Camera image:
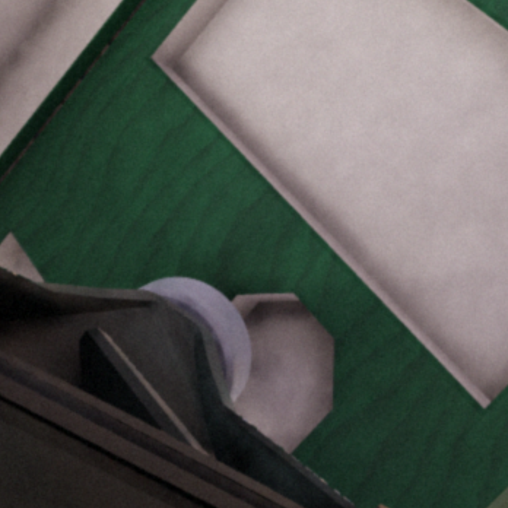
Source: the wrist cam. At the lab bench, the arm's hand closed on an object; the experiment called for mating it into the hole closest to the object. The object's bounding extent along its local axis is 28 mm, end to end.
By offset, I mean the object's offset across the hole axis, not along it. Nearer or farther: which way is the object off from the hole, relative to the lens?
Farther
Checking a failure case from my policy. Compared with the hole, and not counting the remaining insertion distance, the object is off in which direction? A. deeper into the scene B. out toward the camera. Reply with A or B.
A
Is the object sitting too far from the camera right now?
Yes
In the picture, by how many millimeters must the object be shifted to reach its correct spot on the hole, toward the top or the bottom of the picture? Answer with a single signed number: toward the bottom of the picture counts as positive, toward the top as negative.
+1.4 mm
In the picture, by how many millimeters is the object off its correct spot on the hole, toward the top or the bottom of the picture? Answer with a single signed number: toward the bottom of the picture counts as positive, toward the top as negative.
-1.4 mm
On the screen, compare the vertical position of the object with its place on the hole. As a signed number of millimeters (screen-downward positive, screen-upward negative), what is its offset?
-1.4 mm
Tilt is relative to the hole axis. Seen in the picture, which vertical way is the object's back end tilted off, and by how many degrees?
Down, 18°
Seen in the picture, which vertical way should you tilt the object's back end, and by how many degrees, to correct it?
Up, 18°
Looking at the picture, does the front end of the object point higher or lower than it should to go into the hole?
higher
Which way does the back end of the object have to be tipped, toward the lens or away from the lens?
Away from the lens
